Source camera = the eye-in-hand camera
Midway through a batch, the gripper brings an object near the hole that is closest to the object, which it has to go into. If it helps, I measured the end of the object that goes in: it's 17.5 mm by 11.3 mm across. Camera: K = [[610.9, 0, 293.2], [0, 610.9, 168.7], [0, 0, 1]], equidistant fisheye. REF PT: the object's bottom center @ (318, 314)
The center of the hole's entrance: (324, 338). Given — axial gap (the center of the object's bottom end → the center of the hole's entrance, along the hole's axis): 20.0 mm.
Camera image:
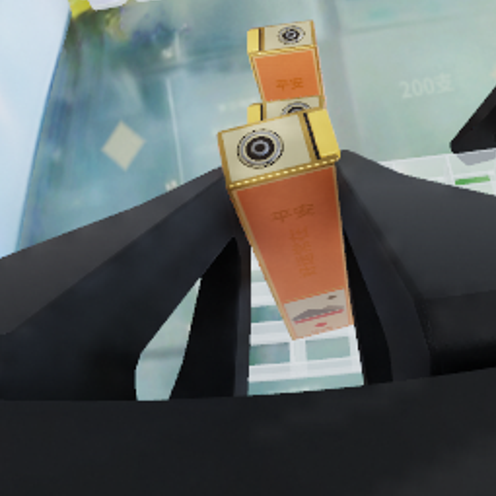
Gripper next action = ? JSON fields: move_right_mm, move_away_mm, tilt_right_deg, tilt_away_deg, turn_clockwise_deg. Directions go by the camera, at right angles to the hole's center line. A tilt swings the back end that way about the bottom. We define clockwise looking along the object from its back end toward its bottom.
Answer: {"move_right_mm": -0.2, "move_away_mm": 0.5, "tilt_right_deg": 0, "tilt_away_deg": 5, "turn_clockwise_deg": 9}
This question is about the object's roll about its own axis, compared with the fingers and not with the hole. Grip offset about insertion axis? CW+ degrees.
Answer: -9°
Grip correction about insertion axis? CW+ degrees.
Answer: +9°
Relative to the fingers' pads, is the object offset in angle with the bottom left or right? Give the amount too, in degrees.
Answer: 0 deg
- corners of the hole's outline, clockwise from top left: (292, 321), (353, 315), (357, 355), (294, 362)
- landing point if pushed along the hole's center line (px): (325, 340)
